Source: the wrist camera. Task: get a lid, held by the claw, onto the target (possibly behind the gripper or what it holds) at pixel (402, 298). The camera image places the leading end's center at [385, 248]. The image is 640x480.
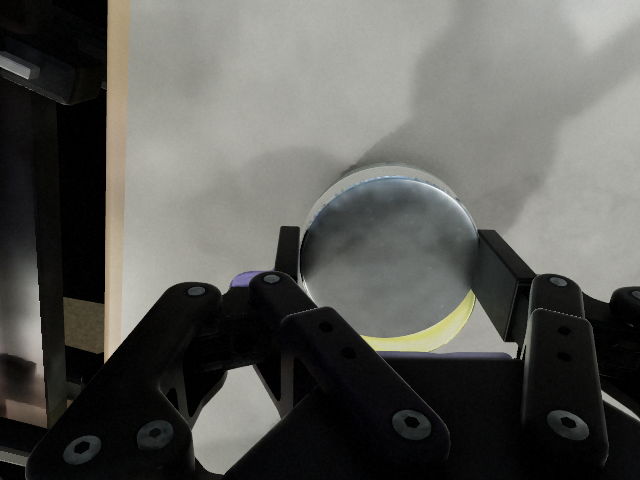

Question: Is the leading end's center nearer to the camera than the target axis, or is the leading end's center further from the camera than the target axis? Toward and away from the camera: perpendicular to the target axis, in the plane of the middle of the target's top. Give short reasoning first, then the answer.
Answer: Leading end at [385, 248], target at [402, 298]
Gap along the axis ≈ 0.7 mm
Pushed straight on, it lands at [385, 248]
Its miss has a component of 53.2 px nearer to the camera
Scale that way ≈ 2.27 px/mm
Offset = 53.2 / 2.27 = 23.4 mm
Final answer: nearer
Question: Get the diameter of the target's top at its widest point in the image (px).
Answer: 150 px
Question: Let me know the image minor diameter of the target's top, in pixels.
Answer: 127 px
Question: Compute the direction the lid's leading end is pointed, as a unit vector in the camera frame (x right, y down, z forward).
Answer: [0.00, -0.40, 0.91]
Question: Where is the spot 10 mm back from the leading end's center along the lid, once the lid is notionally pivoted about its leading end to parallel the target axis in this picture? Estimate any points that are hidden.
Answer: [388, 261]
